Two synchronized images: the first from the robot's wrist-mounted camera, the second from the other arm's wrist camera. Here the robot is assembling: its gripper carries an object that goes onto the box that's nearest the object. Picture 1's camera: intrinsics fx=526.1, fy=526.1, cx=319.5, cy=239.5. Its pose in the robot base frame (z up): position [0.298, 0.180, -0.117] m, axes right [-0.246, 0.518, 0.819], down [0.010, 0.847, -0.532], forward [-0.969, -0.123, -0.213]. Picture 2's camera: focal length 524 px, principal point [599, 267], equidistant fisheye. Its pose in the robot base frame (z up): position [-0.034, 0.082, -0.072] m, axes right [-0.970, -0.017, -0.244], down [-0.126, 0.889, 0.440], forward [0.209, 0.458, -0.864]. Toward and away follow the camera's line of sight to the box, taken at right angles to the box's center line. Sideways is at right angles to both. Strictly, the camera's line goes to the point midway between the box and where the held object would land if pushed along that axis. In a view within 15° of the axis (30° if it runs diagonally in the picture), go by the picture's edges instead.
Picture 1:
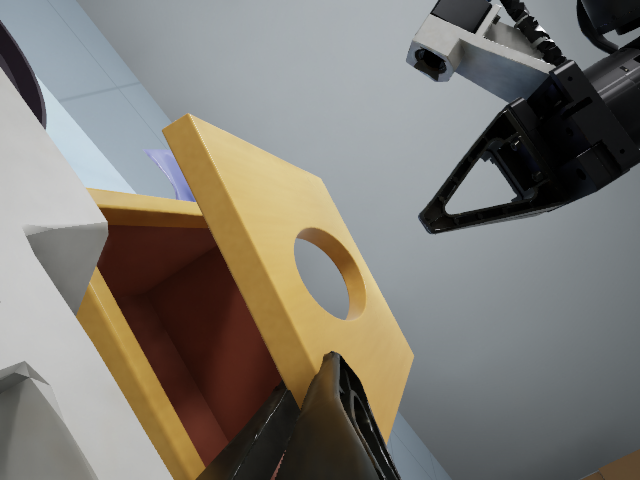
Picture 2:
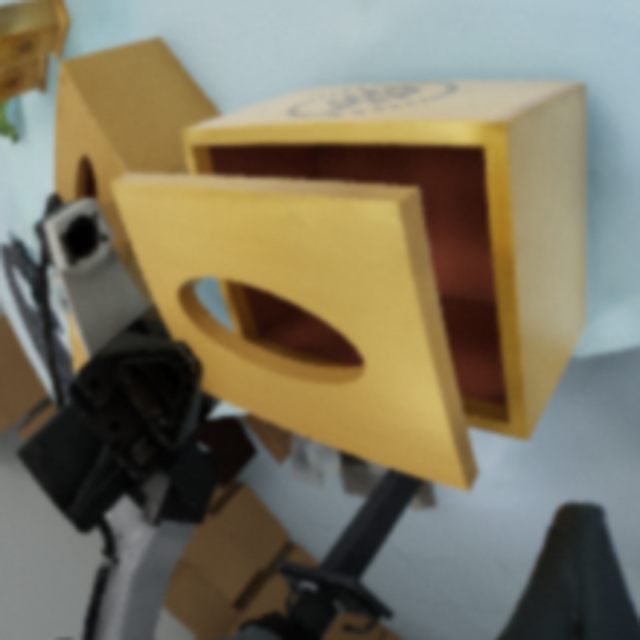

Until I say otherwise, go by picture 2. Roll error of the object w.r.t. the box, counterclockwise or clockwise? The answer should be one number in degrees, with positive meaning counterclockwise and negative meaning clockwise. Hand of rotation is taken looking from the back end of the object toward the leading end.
0

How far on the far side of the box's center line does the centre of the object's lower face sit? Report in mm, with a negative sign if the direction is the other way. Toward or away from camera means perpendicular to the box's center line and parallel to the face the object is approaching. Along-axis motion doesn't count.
-0.2

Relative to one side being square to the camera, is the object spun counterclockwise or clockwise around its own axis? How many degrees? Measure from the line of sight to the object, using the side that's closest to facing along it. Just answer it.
clockwise, 35°

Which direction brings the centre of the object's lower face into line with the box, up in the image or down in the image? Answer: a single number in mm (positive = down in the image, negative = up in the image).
0.2

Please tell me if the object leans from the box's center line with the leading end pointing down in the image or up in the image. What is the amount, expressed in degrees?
up, 4°

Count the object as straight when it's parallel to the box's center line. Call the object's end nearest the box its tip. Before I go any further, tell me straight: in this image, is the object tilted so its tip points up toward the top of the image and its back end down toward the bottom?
Yes
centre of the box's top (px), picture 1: [254, 324]
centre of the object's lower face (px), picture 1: [316, 284]
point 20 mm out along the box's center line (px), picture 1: [295, 298]
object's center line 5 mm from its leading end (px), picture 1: [328, 278]
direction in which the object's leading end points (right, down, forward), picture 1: [-0.86, 0.47, 0.21]
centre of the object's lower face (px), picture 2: [272, 316]
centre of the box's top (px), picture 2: [325, 277]
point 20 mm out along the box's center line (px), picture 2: [291, 302]
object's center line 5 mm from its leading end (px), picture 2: [263, 324]
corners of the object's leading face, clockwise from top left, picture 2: [127, 172], [421, 186], [479, 472], [211, 377]
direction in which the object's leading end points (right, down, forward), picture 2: [0.23, -0.50, 0.83]
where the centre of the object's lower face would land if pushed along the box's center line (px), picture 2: [325, 276]
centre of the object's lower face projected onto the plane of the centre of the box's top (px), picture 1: [254, 323]

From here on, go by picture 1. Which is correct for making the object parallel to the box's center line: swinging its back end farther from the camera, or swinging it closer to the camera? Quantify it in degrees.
0°
